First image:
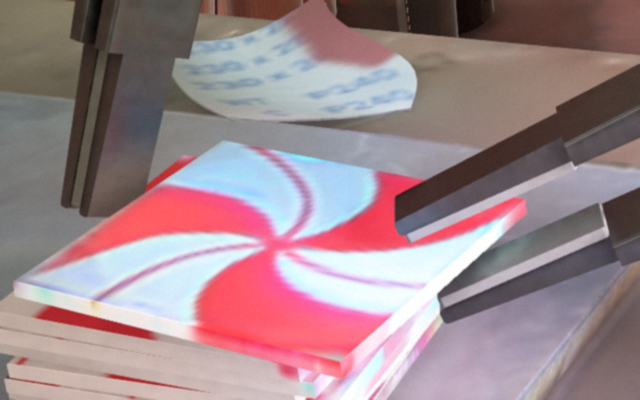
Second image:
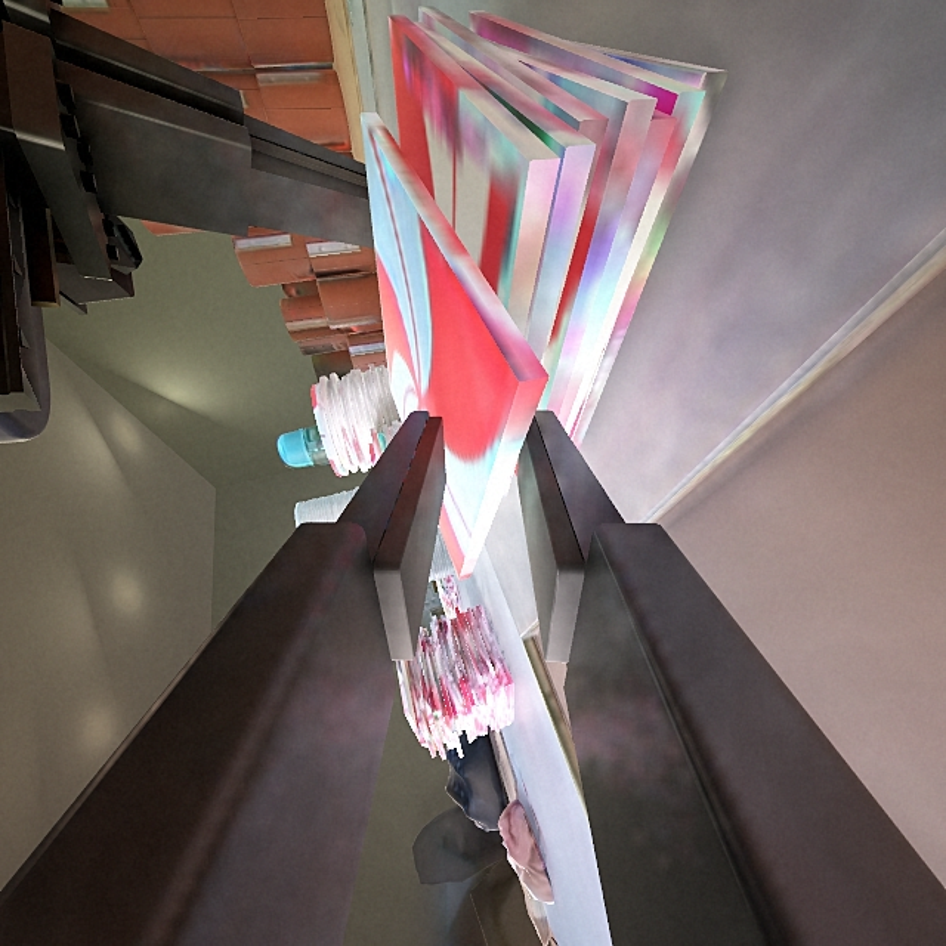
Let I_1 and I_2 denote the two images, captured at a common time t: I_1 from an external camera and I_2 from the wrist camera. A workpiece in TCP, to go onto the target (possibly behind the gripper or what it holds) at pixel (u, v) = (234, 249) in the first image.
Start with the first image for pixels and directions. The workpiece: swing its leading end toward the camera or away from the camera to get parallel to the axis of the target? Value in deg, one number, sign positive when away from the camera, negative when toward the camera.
1
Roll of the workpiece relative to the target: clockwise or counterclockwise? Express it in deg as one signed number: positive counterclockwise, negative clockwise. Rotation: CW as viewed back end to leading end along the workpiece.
-1
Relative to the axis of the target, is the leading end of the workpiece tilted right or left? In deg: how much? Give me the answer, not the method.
Left, 4°
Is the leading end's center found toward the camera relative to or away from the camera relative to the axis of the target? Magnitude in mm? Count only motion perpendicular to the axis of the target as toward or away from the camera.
Toward, 25.7 mm
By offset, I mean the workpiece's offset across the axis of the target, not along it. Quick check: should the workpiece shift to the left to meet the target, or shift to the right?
It should shift to the left.
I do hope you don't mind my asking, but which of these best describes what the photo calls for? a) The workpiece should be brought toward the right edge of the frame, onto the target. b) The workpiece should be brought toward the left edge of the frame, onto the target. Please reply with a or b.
b
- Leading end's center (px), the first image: [276, 254]
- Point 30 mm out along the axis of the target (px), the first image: [219, 154]
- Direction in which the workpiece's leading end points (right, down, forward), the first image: [0.06, 0.90, 0.43]
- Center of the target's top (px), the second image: [439, 294]
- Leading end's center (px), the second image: [431, 384]
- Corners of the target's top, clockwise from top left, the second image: [384, 11], [532, 158], [479, 499], [415, 330]
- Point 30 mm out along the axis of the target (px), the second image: [344, 307]
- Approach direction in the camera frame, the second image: [0.95, -0.24, 0.21]
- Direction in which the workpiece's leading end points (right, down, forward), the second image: [0.93, -0.25, 0.28]
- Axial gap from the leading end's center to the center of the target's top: 9.9 mm
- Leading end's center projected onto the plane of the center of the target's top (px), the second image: [461, 378]
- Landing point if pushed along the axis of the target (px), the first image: [281, 286]
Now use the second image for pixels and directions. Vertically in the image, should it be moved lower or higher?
Higher
